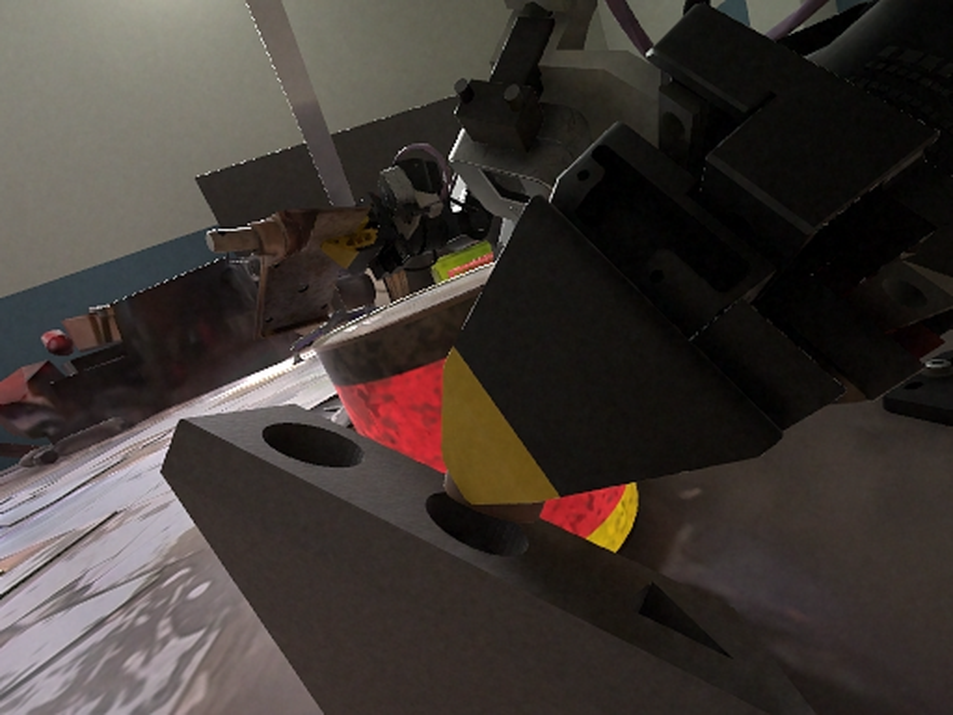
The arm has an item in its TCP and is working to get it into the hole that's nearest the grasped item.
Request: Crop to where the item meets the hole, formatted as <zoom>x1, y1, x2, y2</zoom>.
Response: <zoom>360, 420, 590, 650</zoom>
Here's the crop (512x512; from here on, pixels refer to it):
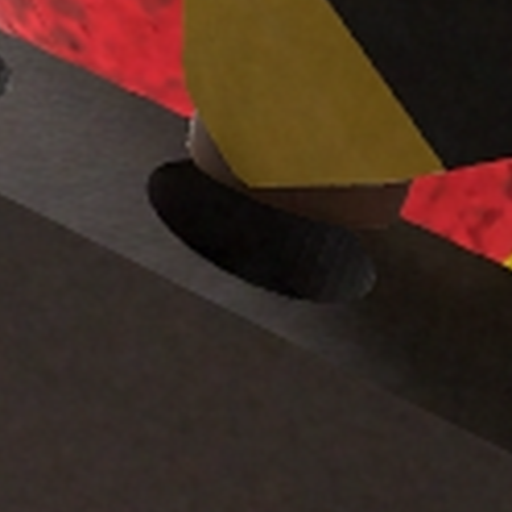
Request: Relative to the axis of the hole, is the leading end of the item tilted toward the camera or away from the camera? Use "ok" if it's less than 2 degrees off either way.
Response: toward
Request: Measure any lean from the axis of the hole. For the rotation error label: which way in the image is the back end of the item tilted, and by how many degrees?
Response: Left, 5°
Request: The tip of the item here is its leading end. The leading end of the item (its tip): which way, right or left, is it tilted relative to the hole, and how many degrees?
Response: Right, 5°
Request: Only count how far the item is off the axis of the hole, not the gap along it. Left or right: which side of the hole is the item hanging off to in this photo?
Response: right
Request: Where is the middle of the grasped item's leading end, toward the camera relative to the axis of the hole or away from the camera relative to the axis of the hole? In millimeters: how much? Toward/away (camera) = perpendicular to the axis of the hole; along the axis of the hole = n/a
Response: toward, 0.4 mm
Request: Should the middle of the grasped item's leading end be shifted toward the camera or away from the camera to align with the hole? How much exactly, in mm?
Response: away, 0.4 mm
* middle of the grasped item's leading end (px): (289, 185)
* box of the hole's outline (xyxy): [146, 159, 373, 302]
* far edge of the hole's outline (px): (277, 181)
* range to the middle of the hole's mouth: 12.8 cm
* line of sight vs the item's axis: 78 degrees
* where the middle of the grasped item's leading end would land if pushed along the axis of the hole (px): (272, 230)
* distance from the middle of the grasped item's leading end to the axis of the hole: 1.8 mm
